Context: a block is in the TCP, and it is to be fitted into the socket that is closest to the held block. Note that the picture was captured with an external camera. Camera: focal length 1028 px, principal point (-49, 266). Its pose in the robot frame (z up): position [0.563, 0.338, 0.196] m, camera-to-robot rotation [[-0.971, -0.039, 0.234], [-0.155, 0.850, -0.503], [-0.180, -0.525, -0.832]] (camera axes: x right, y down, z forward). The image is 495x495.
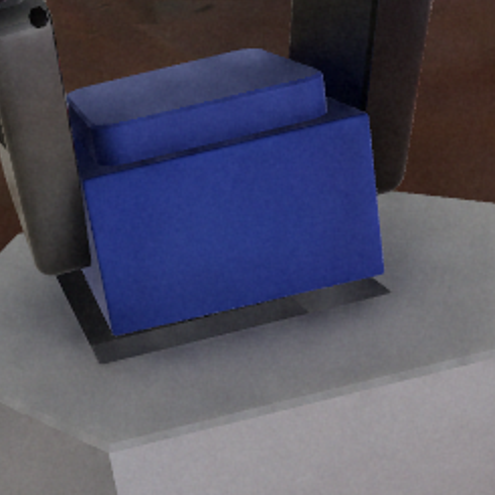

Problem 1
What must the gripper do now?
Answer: Turn the block 2 deg counterclockwise, as seen from its tail end. Move the block 1.6 mm left. Then push it straight in.
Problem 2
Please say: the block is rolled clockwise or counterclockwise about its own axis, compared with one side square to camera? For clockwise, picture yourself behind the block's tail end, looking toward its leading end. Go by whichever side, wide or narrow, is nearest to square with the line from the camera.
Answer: counterclockwise
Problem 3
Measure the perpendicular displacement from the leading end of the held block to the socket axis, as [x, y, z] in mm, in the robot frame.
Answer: [1.6, -0.2, -0.5]
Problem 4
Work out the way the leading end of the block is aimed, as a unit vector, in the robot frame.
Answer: [-0.19, 0.59, -0.79]
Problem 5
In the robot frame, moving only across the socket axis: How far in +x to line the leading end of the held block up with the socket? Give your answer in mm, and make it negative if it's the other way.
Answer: 1.6
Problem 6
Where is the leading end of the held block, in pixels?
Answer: (211, 263)
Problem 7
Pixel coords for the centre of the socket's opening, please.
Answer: (200, 277)
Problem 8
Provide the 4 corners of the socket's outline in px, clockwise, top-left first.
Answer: (50, 265), (279, 208), (392, 292), (99, 365)
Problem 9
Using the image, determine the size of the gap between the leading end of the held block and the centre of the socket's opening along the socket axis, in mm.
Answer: 1.9 mm
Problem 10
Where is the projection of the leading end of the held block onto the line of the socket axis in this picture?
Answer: (198, 263)
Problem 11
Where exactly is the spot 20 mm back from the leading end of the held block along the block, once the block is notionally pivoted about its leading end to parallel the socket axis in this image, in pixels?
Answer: (187, 113)
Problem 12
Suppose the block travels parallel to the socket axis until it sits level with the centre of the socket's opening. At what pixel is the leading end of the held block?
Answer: (213, 276)
